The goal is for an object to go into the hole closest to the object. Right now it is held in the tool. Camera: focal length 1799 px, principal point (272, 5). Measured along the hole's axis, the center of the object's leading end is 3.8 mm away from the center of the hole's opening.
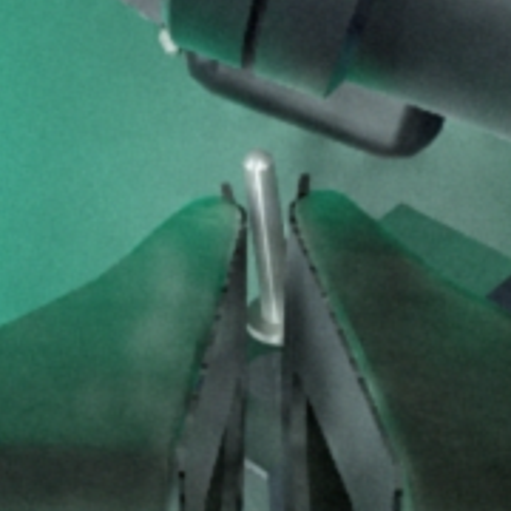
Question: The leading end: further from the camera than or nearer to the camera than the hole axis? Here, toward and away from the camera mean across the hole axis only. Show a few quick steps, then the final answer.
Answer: Leading end at (282, 331), hole at (281, 376)
Gap along the axis ≈ 3.8 mm
Pushed straight in, it lands at (283, 364)
Its miss has a component of 12.4 px further from the camera
Scale that way ≈ 7.76 px/mm
Offset = 12.4 / 7.76 = 1.6 mm
Answer: further
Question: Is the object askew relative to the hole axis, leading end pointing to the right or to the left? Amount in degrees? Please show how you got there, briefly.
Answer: Leading end at (282, 331)
20 mm back along its center line: (256, 148)
If it were straight, that would be at (270, 144)
The difference has a component of 14.8 px to the left
At about 12.24 px/mm, that's 14.8 / 12.24 = 1.2 mm
Its tail end leans asin(1.2 / 20) = 3° that way, so its leading end points to the right
Answer: right, 3°
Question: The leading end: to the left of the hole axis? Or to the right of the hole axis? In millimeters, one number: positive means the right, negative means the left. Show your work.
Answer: Leading end at (282, 331), hole at (281, 376)
Gap along the axis ≈ 3.8 mm
Pushed straight in, it lands at (283, 364)
Its miss has a component of 3.2 px to the right
Scale that way ≈ 11.34 px/mm
Offset = 3.2 / 11.34 = 0.3 mm
Answer: 0.3
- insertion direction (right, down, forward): [0.05, 0.86, 0.51]
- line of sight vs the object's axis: 48°
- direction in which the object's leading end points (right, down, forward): [0.11, 0.84, 0.53]
